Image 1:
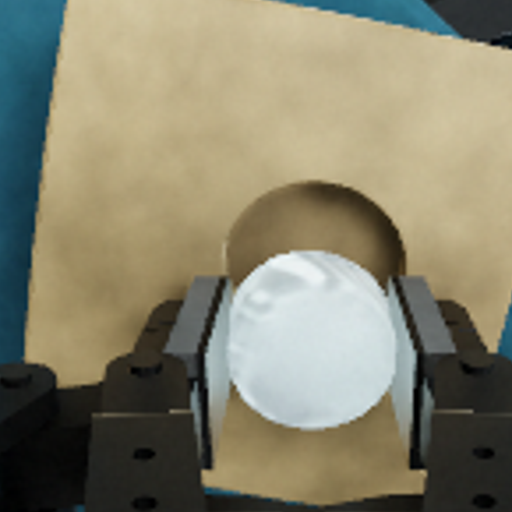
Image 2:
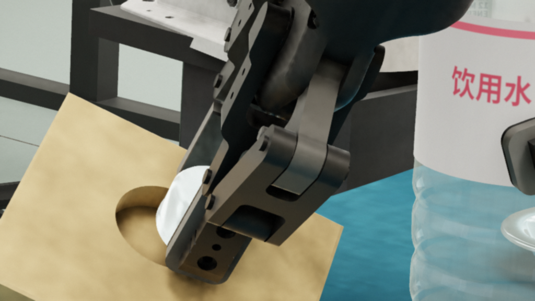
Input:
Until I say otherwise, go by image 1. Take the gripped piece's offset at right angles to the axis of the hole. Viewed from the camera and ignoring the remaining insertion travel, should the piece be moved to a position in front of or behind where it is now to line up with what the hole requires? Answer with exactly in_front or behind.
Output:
in_front
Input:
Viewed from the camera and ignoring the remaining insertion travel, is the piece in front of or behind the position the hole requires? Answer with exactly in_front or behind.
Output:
behind
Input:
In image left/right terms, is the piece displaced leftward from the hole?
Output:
Yes
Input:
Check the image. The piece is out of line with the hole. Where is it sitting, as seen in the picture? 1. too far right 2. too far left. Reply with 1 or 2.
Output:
2
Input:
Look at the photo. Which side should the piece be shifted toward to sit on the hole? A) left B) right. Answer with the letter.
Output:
B
